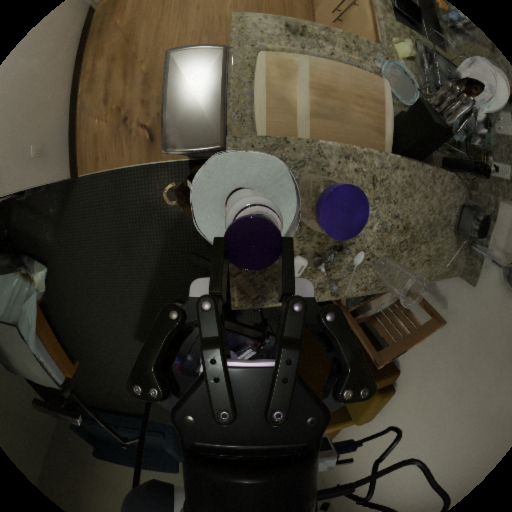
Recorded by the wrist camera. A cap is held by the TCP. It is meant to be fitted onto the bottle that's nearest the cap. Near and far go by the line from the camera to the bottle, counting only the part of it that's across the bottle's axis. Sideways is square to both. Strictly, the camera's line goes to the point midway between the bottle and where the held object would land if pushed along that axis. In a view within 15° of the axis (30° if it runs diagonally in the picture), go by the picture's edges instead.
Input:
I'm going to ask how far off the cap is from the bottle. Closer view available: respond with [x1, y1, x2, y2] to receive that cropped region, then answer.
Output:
[180, 190, 290, 300]
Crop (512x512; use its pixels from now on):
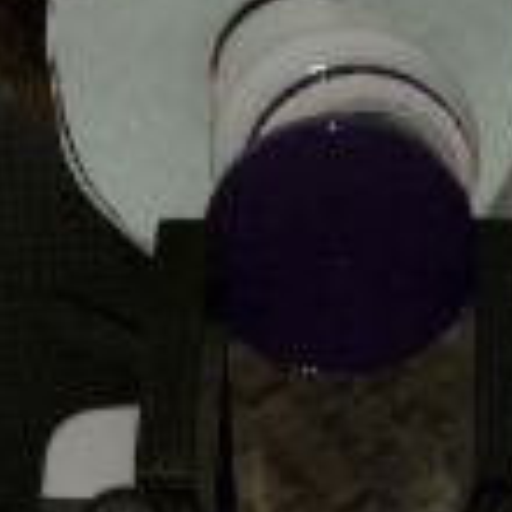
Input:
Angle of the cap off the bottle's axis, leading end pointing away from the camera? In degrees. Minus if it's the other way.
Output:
-1
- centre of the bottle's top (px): [365, 198]
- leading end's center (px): [339, 243]
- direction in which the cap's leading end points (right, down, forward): [-0.01, -0.46, 0.89]
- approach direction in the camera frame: [-0.14, -0.40, 0.91]
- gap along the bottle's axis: 19.8 mm
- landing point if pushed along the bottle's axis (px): [323, 200]
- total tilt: 9°
